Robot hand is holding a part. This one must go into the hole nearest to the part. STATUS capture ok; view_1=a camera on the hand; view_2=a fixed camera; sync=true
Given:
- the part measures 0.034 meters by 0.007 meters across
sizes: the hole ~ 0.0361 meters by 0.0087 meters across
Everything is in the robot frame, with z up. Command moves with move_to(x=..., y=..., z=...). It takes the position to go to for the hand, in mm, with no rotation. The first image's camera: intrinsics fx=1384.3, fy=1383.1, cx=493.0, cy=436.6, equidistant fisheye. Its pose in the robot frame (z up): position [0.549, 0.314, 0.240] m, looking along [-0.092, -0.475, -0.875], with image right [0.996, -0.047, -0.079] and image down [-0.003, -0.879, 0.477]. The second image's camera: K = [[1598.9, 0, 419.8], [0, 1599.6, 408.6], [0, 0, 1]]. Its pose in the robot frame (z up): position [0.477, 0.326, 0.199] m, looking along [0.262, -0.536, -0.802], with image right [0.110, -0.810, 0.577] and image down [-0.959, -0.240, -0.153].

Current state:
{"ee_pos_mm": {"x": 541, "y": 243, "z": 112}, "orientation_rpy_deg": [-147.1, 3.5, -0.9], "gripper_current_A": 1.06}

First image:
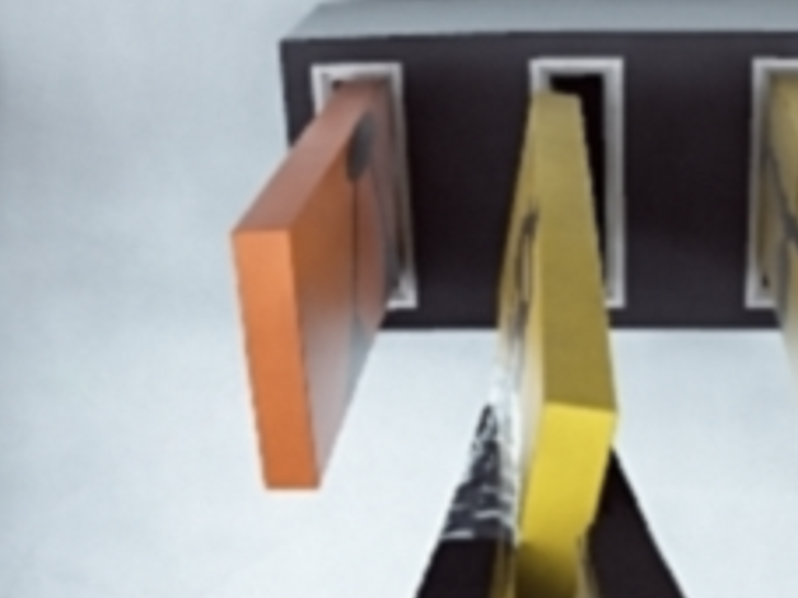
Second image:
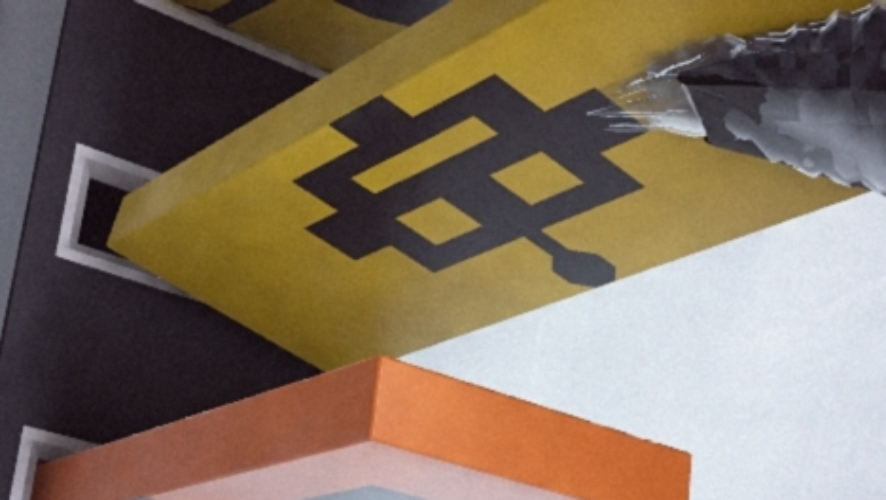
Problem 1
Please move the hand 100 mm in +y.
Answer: move_to(x=541, y=343, z=112)

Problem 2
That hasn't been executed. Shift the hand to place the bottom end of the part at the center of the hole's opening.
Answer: move_to(x=547, y=243, z=107)
